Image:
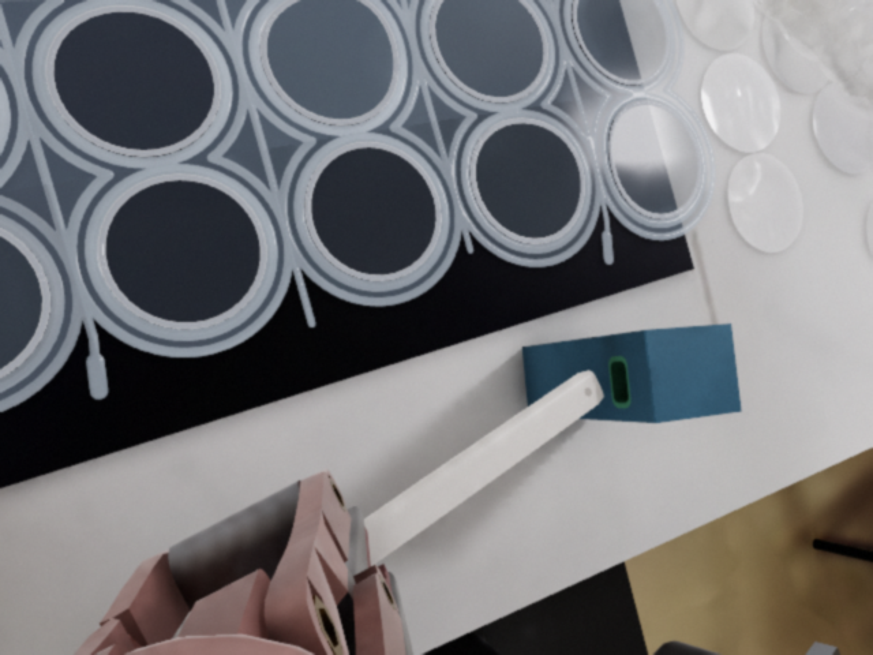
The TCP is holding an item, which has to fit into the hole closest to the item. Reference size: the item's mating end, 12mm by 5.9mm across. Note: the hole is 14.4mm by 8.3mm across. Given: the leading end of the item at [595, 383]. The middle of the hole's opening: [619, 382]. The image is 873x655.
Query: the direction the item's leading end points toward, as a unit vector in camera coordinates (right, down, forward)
[0.76, -0.41, 0.50]
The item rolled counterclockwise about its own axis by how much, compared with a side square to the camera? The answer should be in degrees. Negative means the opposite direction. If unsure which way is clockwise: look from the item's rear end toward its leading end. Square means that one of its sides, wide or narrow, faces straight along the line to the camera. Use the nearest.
-19
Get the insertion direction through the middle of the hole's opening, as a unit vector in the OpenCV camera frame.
[0.93, -0.06, 0.37]
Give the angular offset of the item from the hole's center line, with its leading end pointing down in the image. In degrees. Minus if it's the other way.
-22
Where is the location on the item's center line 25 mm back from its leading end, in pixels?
[545, 418]
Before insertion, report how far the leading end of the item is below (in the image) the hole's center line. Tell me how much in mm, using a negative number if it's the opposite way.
-0.4
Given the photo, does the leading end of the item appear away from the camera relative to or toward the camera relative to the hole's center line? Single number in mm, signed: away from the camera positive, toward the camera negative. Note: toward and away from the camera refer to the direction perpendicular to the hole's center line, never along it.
0.2
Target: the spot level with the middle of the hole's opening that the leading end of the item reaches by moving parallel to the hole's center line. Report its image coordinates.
[618, 380]
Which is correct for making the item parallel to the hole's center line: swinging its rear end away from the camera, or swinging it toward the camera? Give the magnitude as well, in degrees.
8° away
